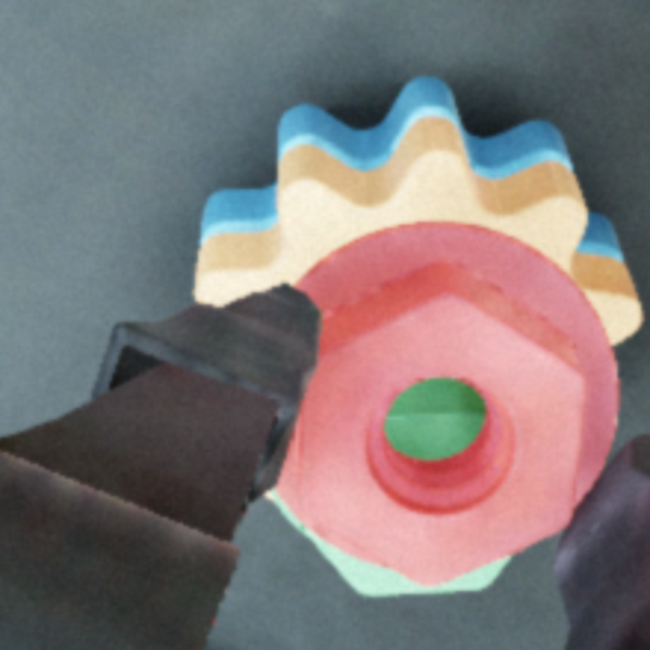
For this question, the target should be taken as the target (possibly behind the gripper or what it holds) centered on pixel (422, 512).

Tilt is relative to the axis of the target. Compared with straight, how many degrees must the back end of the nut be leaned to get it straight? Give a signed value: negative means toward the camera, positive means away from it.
+16°
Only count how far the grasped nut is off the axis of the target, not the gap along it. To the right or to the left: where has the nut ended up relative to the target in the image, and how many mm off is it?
To the right, 2.3 mm
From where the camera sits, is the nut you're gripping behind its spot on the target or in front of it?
In front
